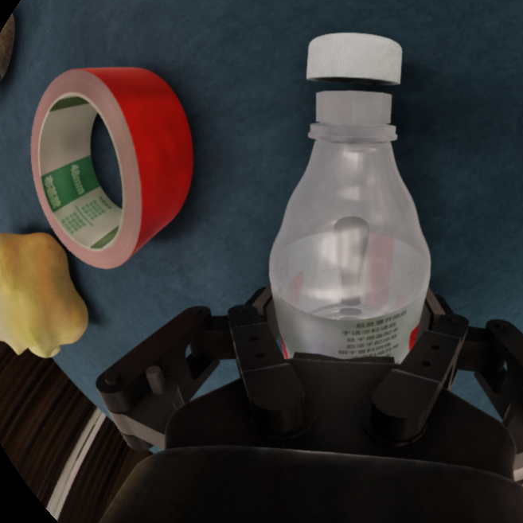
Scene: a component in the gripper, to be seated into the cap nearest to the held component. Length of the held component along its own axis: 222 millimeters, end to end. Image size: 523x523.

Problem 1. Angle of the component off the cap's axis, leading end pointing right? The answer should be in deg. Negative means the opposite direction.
-1
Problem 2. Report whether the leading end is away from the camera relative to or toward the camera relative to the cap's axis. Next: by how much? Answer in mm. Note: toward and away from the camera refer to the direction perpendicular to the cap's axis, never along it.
Can't tell exactly from this view: probably between 13.0 mm toward and 9.0 mm away. A closer look or another angle would help.
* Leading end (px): (354, 92)
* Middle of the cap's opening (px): (353, 80)
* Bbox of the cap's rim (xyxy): [312, 77, 394, 84]
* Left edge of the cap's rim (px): (312, 79)
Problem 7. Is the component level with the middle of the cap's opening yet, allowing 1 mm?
No
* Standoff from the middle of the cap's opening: 4.2 mm
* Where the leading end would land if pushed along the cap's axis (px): (354, 81)
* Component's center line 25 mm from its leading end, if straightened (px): (350, 160)
